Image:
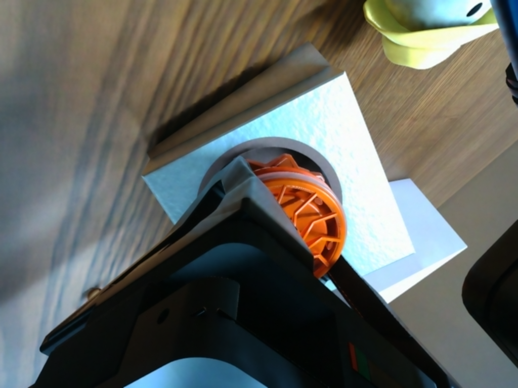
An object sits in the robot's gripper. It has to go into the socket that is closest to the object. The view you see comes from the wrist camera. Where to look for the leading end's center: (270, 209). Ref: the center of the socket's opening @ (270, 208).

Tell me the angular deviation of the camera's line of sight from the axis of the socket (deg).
26
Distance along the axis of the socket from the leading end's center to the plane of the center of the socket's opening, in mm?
7.2 mm
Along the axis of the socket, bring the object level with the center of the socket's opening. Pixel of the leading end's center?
(268, 202)
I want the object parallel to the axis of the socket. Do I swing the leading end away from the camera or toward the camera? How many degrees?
4° away
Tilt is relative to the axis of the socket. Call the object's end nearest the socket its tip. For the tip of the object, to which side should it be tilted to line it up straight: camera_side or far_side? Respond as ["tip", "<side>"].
["tip", "far_side"]
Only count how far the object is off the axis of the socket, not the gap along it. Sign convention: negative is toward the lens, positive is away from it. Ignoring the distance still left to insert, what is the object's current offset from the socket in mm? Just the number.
-2.8
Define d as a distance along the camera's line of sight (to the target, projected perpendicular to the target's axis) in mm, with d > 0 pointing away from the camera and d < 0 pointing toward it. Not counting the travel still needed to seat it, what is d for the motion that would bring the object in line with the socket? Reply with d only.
2.8
